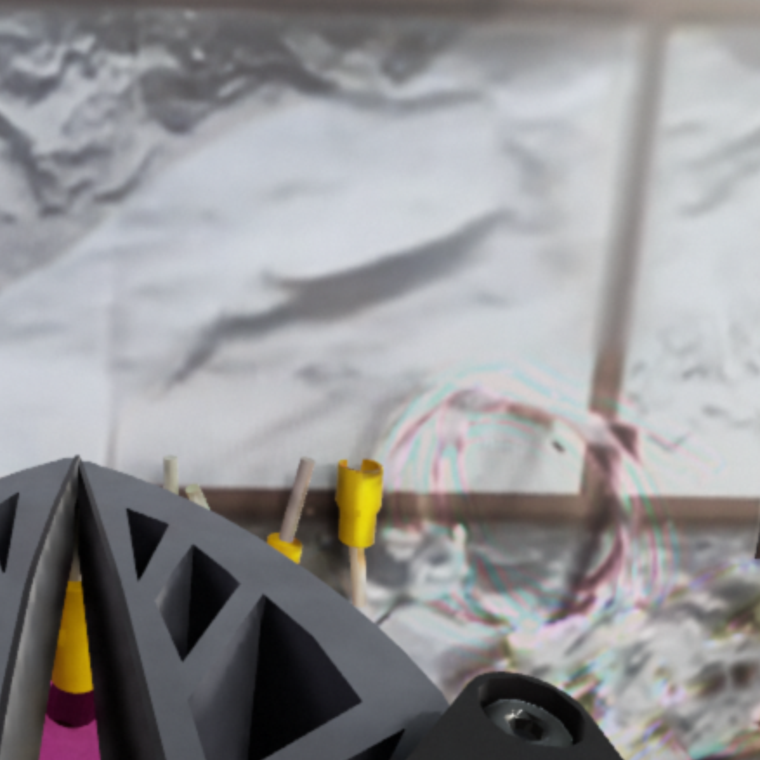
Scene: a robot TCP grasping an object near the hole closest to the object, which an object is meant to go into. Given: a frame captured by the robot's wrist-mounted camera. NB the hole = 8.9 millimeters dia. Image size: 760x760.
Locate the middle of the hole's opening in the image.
(71, 696)
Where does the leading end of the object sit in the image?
(76, 673)
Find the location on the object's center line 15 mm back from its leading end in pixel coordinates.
(74, 581)
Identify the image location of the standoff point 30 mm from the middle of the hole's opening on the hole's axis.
(103, 569)
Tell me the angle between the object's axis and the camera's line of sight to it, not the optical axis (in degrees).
50
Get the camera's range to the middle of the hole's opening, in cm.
13.6 cm
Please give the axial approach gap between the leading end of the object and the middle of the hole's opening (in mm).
2.7
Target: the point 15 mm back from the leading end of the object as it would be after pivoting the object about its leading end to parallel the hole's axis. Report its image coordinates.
(92, 613)
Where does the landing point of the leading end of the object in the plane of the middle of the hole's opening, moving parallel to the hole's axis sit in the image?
(74, 683)
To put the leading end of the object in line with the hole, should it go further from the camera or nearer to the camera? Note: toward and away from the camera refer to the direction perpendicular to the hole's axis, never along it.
Nearer
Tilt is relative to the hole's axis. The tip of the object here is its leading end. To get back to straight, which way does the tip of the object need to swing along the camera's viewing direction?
Away from the camera
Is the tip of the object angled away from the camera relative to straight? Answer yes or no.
no
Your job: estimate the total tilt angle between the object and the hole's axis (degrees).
23
